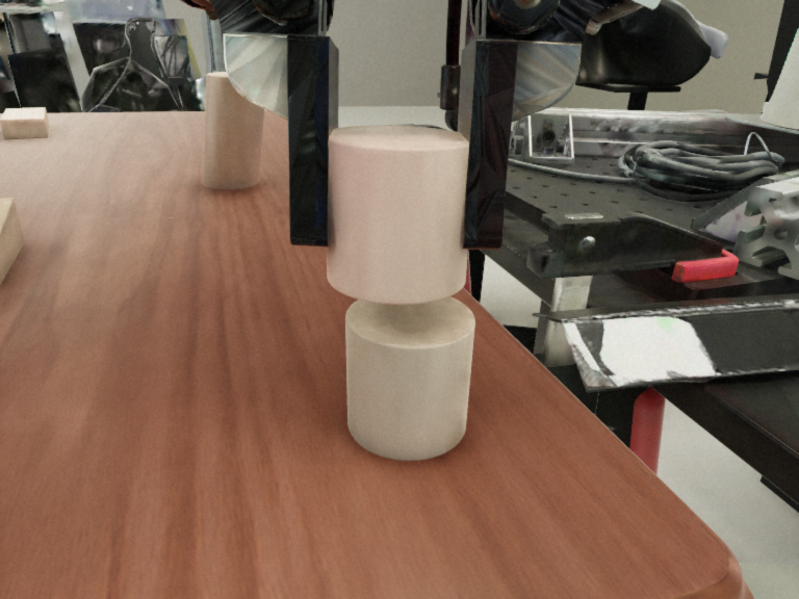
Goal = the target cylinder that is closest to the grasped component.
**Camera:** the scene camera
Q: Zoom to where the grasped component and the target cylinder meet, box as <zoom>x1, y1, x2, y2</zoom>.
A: <zoom>230, 90, 580, 440</zoom>
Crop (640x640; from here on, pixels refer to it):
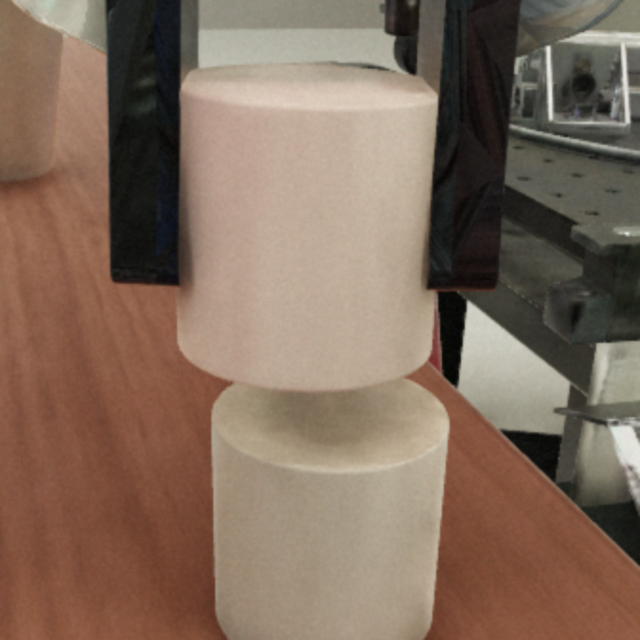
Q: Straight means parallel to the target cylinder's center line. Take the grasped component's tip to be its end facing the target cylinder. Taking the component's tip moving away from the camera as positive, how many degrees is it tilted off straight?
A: -2°
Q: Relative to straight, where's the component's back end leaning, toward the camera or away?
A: It's leaning away from the camera.
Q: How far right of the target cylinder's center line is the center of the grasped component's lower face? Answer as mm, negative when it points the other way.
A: -3.3
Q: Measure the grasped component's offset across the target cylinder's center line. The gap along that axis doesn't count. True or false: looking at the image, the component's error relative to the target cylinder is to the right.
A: False
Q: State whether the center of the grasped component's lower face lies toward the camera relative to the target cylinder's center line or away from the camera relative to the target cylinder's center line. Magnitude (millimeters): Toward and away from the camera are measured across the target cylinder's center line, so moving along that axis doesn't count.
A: Toward, 3.1 mm
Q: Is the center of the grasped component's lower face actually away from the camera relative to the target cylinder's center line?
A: No
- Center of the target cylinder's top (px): (330, 410)
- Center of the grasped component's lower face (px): (305, 343)
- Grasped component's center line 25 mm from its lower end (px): (312, 122)
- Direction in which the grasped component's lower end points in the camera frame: [-0.03, 0.92, 0.40]
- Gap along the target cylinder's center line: 10.0 mm
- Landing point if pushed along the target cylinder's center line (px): (302, 420)
